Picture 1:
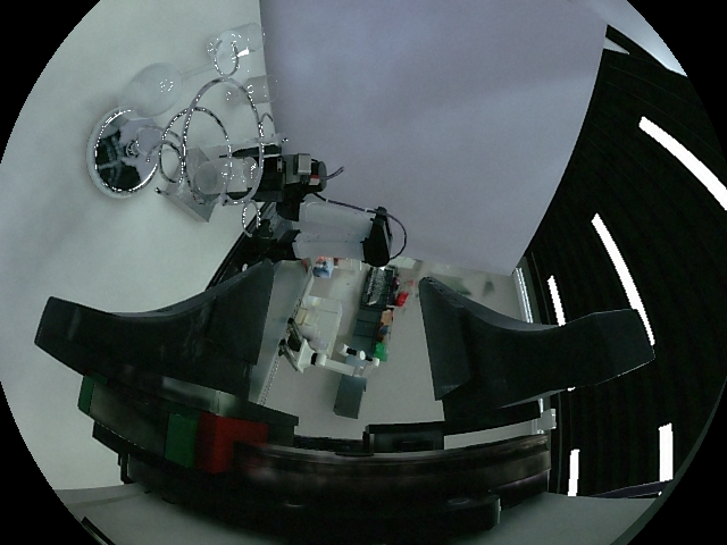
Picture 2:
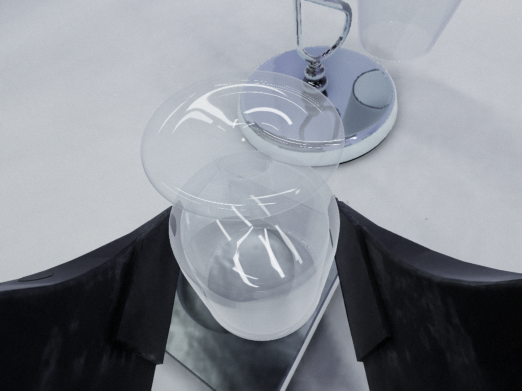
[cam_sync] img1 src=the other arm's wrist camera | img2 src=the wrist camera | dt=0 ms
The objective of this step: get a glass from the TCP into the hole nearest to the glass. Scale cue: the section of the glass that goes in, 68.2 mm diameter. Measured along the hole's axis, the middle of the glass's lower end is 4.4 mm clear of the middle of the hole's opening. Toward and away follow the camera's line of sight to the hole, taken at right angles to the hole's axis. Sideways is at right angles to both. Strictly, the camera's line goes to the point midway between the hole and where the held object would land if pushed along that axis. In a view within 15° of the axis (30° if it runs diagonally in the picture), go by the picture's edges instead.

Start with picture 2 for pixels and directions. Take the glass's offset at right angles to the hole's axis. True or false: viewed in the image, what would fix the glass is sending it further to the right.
False
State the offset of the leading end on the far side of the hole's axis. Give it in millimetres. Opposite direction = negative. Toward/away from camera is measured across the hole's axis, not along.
-14.5
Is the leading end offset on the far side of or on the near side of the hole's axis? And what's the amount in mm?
14.5 mm to the near side
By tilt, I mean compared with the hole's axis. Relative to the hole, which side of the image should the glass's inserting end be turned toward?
Right
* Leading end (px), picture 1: [207, 177]
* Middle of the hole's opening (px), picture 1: [203, 186]
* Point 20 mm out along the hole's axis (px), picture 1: [210, 186]
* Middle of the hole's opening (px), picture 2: [233, 268]
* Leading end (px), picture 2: [262, 276]
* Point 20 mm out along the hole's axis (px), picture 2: [226, 256]
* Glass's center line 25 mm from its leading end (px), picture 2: [259, 258]
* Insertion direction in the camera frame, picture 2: [0.13, 0.53, 0.84]
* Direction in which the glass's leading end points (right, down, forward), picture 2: [0.05, 0.58, 0.81]
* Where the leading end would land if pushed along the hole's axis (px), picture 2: [263, 278]
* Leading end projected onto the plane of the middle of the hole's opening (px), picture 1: [206, 177]
